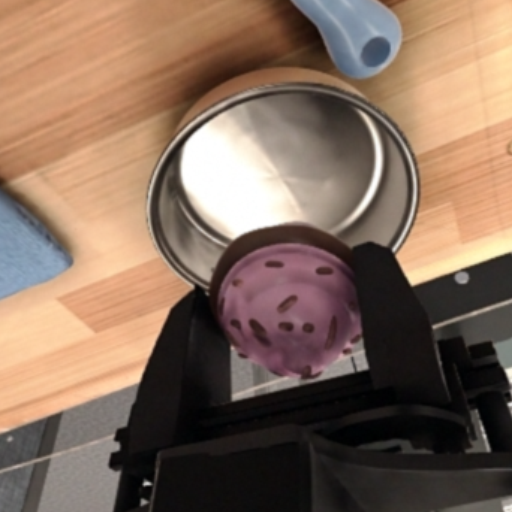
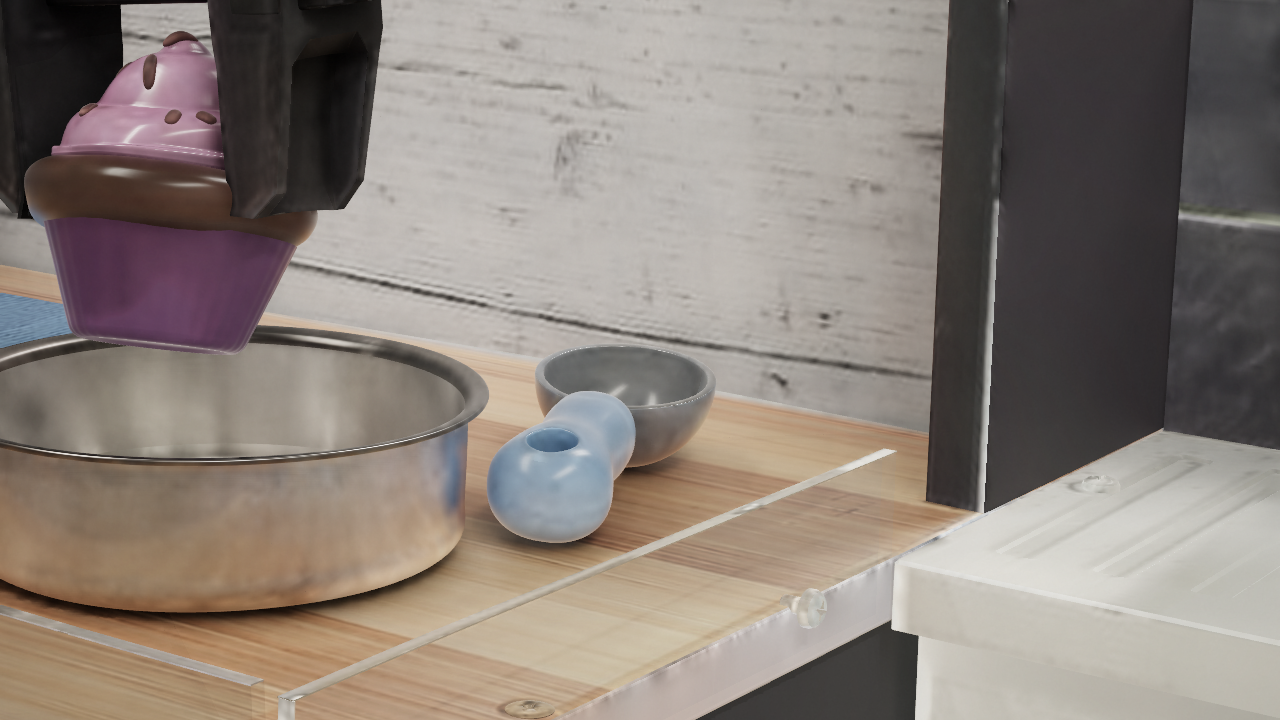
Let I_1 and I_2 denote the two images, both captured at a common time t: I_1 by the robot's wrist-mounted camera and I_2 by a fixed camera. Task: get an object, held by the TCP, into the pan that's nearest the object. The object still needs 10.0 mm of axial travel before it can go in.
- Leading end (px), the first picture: [296, 257]
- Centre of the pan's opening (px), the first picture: [289, 215]
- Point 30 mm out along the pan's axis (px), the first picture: [301, 273]
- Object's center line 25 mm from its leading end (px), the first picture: [292, 297]
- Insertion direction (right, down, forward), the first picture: [-0.11, -0.64, 0.76]
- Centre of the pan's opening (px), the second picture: [215, 392]
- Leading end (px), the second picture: [156, 345]
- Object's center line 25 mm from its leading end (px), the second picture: [173, 204]
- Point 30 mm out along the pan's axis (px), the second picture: [213, 227]
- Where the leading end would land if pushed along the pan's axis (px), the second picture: [157, 401]
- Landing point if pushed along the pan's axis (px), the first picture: [292, 239]

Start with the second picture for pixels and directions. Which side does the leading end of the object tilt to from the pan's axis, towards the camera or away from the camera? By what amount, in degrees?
16° towards

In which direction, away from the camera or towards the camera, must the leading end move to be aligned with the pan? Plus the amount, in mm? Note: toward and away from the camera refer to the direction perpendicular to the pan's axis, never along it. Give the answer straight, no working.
6 mm away

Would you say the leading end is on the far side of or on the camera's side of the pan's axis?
Camera's side

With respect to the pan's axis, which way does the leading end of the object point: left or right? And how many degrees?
7° left

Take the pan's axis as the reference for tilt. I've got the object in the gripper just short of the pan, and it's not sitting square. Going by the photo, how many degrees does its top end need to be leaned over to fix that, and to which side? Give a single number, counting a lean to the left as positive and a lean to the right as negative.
7°

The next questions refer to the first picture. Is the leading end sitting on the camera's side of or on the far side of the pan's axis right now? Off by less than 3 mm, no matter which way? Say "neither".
Far side

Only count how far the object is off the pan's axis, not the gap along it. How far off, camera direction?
12 mm too far from the camera.
